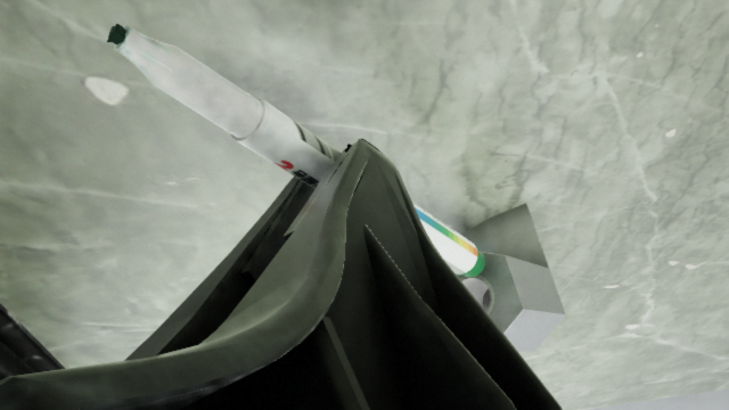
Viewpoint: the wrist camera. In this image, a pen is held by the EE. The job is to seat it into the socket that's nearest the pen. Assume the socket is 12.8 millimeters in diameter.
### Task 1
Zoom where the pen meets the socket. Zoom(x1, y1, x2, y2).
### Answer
zoom(380, 200, 550, 370)
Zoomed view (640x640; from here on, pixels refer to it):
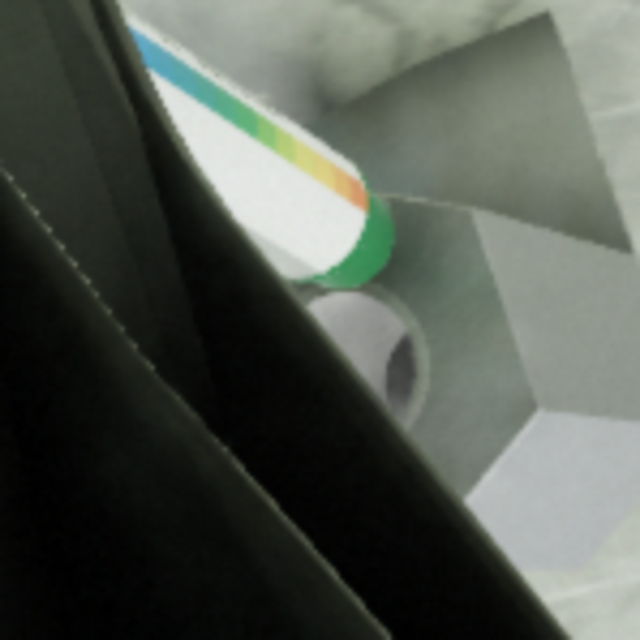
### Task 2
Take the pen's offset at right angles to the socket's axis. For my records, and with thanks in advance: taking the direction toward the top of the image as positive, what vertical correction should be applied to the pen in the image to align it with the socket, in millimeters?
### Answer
-11 mm
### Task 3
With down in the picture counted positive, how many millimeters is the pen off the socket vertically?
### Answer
-11 mm
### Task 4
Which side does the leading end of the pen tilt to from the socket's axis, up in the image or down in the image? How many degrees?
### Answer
down, 10.4°
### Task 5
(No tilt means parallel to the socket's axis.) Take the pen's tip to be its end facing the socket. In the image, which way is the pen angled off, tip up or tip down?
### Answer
Tip down
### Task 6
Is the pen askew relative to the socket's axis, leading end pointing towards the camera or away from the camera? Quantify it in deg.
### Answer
towards, 4.3°
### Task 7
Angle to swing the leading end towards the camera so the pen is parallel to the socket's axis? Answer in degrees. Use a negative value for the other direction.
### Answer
-4.3
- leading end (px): (348, 240)
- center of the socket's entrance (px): (345, 368)
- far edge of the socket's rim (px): (277, 353)
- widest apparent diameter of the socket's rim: 154 px
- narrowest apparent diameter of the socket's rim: 139 px
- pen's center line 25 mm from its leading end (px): (200, 144)
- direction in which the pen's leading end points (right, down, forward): [0.58, 0.36, 0.73]
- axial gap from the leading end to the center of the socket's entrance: 2 mm
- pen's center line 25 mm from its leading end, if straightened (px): (207, 205)
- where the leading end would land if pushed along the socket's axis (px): (359, 243)
